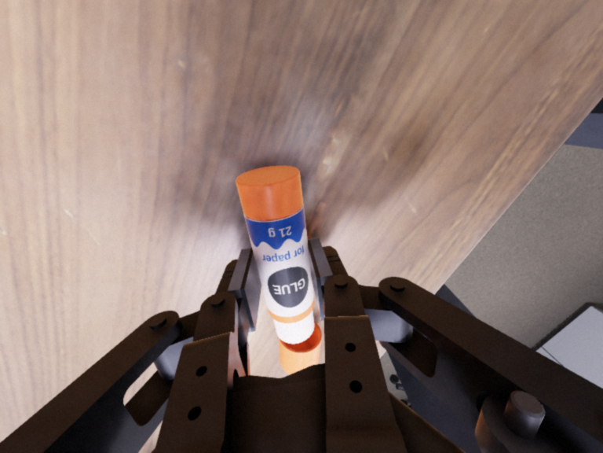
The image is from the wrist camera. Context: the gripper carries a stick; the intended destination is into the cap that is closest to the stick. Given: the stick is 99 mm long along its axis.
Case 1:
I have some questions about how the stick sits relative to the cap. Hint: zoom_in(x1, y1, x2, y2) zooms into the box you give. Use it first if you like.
zoom_in(230, 200, 410, 380)
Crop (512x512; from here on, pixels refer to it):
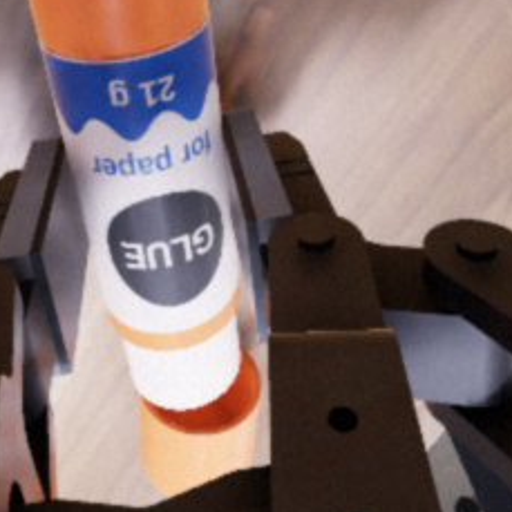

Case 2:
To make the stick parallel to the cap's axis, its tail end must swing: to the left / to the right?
Right

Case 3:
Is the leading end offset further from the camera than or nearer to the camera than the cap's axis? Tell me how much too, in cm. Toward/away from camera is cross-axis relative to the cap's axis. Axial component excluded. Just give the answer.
0.04 cm nearer

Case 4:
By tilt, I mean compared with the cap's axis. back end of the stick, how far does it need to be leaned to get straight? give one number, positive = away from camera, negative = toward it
+3°

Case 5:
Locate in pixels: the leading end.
(185, 359)

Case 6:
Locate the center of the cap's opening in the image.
(200, 379)

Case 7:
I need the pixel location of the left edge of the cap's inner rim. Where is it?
(144, 376)

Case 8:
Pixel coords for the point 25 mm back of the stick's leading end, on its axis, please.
(170, 278)

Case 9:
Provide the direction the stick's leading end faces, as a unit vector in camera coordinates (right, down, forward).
[0.11, 0.87, 0.49]

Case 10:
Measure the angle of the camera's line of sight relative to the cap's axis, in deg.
39

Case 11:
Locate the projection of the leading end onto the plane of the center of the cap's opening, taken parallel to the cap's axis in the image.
(184, 379)

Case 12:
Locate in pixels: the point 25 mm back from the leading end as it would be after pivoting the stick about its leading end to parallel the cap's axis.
(188, 273)
